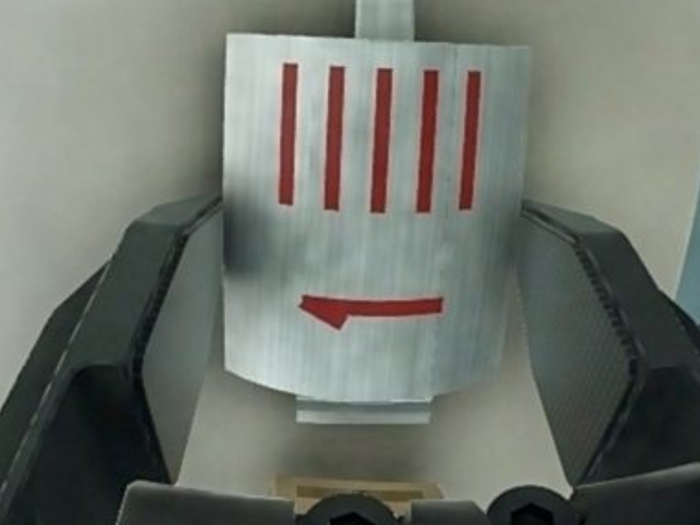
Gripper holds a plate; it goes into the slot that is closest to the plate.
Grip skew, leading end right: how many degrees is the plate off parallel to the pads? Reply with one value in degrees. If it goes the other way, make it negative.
0

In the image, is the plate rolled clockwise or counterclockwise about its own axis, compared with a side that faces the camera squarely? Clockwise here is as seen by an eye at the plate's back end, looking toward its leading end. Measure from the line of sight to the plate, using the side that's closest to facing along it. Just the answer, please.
counterclockwise

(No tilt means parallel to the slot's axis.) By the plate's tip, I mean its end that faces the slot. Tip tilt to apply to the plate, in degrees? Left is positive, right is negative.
+5°

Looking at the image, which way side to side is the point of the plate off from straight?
Right

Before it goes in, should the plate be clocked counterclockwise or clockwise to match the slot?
counterclockwise

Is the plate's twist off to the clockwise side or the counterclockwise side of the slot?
clockwise

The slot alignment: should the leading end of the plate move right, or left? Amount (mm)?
2 mm right

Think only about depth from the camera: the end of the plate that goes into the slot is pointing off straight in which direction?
Away from the camera

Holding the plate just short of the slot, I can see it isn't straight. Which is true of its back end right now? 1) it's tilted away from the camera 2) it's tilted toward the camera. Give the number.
2

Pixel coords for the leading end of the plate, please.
x=362, y=419

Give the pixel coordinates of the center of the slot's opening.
x=361, y=495

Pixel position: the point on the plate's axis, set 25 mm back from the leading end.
x=370, y=300

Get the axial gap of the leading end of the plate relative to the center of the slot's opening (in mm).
17

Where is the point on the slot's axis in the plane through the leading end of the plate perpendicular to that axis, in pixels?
x=375, y=421

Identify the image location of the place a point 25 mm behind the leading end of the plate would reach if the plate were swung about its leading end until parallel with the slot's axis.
x=384, y=295

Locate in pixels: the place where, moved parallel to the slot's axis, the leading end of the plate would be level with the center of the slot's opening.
x=348, y=492
